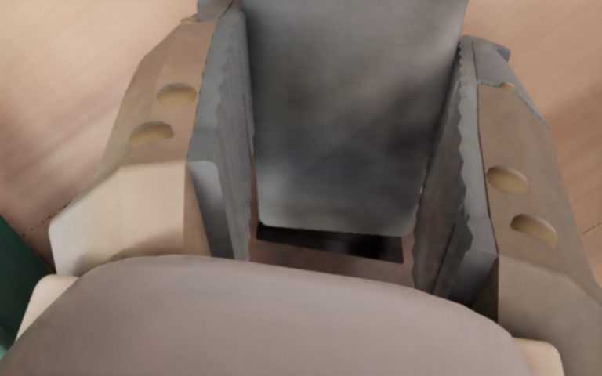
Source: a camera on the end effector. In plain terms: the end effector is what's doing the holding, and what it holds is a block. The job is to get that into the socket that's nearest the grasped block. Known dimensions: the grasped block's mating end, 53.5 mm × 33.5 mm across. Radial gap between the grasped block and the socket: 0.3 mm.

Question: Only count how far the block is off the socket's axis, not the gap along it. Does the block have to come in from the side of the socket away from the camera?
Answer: Yes
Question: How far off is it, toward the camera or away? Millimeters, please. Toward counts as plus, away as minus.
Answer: -3 mm
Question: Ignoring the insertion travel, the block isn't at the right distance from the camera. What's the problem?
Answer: It's too far from the camera.
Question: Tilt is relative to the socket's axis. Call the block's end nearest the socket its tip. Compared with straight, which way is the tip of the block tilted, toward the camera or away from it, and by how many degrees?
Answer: Away from the camera, 7°
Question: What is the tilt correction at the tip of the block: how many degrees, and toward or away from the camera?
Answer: 7° toward the camera
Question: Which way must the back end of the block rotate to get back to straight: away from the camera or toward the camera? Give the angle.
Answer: Away from the camera, 7°
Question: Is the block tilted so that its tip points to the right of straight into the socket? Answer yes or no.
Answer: yes
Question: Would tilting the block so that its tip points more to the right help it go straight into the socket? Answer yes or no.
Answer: no
